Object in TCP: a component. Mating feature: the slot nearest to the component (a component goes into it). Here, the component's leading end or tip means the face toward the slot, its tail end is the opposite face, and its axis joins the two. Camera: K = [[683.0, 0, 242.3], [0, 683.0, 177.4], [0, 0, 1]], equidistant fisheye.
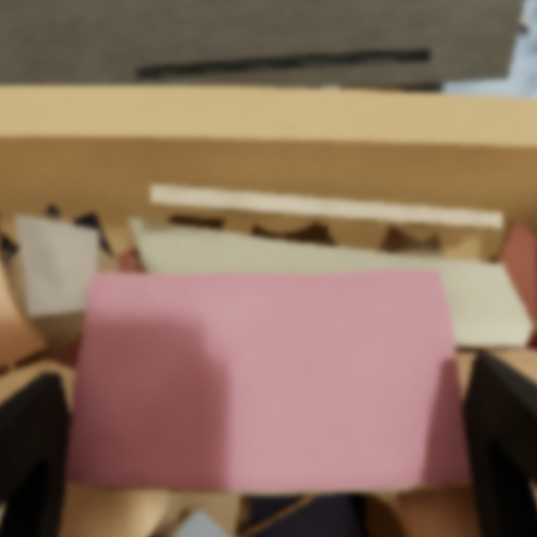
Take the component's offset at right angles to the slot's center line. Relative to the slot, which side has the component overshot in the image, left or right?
Left
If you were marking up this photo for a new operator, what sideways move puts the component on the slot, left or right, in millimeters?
Right, 5 mm
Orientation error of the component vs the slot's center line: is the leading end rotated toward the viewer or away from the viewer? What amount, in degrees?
toward, 1.1°
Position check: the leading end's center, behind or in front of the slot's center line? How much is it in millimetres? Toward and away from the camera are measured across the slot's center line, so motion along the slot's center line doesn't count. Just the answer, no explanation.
behind, 7 mm
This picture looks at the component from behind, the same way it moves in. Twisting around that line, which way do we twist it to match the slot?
Counterclockwise.
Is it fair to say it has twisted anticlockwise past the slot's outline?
No
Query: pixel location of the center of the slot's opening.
(281, 63)
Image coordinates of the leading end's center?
(265, 275)
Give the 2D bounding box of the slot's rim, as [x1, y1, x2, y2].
[133, 49, 430, 80]
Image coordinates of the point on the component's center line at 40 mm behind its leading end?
(266, 479)
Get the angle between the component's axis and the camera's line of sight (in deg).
60.7°
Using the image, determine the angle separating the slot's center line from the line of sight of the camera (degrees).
41.9°
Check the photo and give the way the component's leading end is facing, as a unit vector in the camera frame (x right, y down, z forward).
[0.01, -0.79, 0.61]
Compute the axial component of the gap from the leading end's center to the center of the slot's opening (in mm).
53 mm
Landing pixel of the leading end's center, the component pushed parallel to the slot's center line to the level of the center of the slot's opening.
(263, 86)
